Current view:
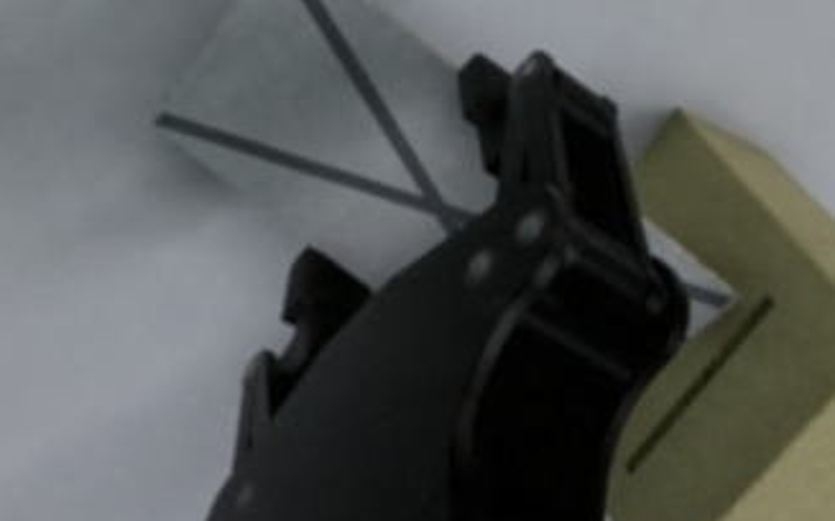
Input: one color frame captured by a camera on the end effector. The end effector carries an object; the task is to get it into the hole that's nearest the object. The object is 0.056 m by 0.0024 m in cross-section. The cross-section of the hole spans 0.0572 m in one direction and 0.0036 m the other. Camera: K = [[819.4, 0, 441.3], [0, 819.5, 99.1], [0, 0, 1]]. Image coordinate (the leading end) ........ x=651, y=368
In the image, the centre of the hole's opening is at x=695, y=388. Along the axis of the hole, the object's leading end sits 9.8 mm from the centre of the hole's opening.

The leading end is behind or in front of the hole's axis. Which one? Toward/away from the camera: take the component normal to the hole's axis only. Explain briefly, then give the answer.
Leading end at x=651, y=368, hole at x=695, y=388
Gap along the axis ≈ 9.8 mm
Pushed straight in, it lands at x=683, y=379
Its miss has a component of 14.6 px away from the viewer
Scale that way ≈ 3.03 px/mm
Offset = 14.6 / 3.03 = 4.8 mm
So: Behind
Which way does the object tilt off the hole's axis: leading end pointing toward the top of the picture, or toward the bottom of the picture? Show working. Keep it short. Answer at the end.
Leading end at x=651, y=368
50 mm back along its center line: x=486, y=241
If it were straight, that would be at x=469, y=306
The difference has a component of 67.7 px toward the top of the picture
At about 4.62 px/mm, that's 67.7 / 4.62 = 14.7 mm
Its tail end leans asin(14.7 / 50) = 17° that way, so its leading end points toward the bottom of the picture
So: Down
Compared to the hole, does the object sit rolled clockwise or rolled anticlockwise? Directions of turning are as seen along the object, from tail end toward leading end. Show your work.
Across its leading end, its midline runs from x=571, y=434 to x=740, y=294
Matched to the hole, that would run from x=571, y=441 to x=737, y=289
So it's rolled about 5° clockwise
So: Clockwise
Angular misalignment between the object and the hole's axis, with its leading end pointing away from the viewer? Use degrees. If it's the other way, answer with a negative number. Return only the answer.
-9
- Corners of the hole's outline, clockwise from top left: x=767, y=293, x=775, y=303, x=629, y=476, x=624, y=464
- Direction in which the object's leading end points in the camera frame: [0.78, 0.61, 0.12]
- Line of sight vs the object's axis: 61 degrees
